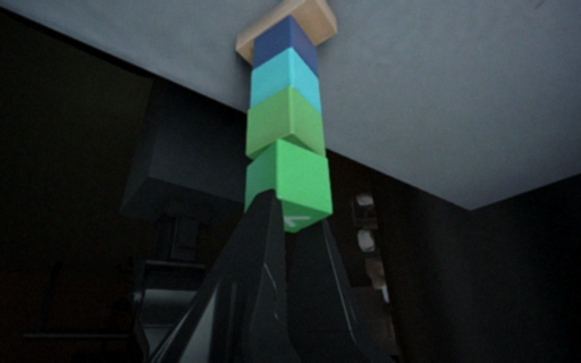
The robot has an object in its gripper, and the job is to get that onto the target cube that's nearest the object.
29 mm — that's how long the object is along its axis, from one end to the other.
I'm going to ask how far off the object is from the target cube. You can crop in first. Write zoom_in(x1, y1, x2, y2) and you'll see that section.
zoom_in(190, 100, 360, 270)
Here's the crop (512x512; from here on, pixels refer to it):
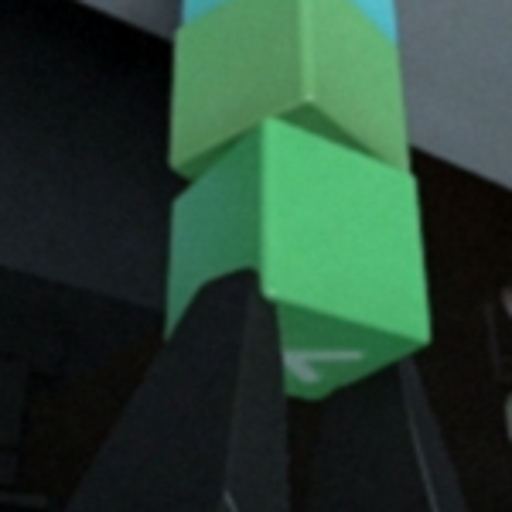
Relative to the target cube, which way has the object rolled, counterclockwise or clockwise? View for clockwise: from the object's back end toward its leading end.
Counterclockwise
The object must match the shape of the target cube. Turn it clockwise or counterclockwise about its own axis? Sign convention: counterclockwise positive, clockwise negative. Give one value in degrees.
-18
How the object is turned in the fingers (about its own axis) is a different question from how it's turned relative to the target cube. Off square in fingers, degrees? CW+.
-15°
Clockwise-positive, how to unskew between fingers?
+15°
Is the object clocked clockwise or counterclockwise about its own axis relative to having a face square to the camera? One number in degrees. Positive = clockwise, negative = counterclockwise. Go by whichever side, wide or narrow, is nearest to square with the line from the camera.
+35
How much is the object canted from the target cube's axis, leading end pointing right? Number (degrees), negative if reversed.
0
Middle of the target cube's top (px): (291, 176)
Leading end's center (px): (291, 188)
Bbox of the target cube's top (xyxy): [163, 96, 415, 238]
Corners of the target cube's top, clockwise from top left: (163, 169), (310, 96), (415, 182), (277, 238)
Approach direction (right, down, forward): [-0.03, -0.87, 0.48]
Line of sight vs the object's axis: 57°
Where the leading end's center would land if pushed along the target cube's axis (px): (291, 177)
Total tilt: 1°
